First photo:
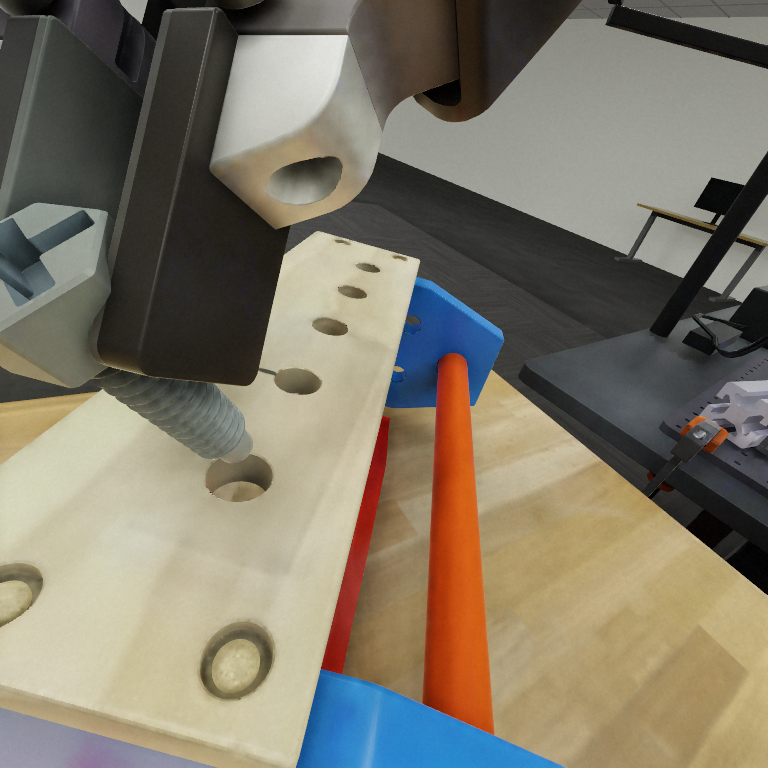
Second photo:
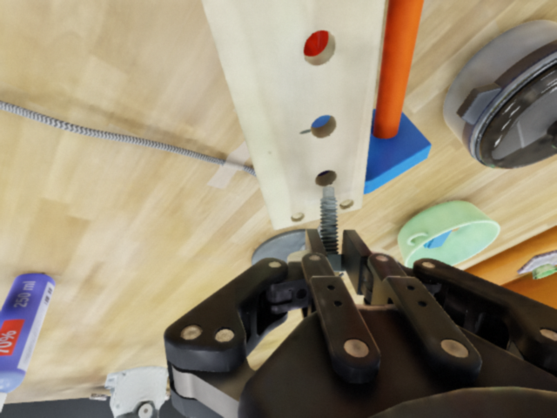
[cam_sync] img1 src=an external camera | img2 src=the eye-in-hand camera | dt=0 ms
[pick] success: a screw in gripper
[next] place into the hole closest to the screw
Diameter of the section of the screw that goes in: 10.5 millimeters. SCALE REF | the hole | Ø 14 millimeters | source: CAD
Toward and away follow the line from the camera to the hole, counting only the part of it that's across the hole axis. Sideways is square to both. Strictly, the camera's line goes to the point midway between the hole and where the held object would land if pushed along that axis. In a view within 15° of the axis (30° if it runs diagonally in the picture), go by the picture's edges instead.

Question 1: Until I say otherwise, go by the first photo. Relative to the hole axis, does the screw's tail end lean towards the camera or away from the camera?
Towards

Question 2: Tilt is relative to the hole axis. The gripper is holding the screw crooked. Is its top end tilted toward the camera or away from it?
toward

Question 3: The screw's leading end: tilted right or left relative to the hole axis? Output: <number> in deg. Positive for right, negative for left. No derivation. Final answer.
+25

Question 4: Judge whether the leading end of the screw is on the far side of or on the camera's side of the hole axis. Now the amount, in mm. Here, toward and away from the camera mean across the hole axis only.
0 mm
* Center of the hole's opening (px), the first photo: x=240, y=475
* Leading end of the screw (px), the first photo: x=237, y=447
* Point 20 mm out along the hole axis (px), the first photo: x=242, y=404
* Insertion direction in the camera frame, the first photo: [-0.22, 0.81, 0.55]
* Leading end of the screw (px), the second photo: x=328, y=187
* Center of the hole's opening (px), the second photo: x=326, y=178
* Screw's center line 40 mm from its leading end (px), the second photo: x=329, y=251
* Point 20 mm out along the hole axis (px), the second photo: x=335, y=201
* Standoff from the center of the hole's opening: 8 mm
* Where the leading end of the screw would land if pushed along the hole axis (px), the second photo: x=324, y=178
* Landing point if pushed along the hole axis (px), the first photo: x=236, y=473

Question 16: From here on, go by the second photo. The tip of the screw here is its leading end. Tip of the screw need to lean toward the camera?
No

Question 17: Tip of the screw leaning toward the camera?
Yes
